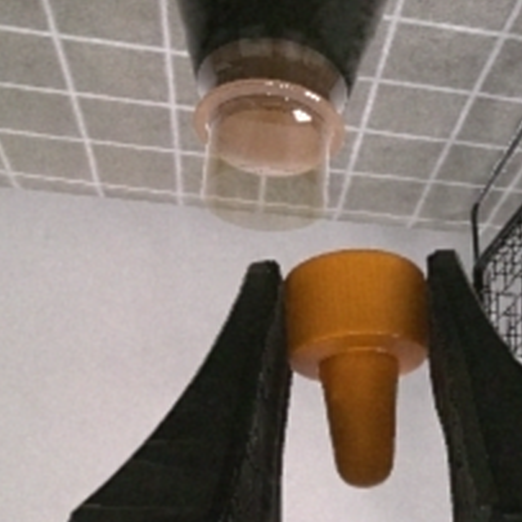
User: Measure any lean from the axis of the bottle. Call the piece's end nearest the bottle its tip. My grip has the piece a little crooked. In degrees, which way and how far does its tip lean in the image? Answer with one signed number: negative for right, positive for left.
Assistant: 4°

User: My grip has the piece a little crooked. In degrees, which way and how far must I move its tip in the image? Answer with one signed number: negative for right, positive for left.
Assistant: -4°

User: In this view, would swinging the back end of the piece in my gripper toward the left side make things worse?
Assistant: No

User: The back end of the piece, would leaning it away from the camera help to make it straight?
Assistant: Yes

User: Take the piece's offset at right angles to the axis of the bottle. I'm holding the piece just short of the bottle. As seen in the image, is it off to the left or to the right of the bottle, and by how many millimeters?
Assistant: To the right, 19.6 mm

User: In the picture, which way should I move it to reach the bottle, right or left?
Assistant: left

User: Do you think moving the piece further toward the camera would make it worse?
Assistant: No

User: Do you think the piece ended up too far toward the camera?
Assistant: No
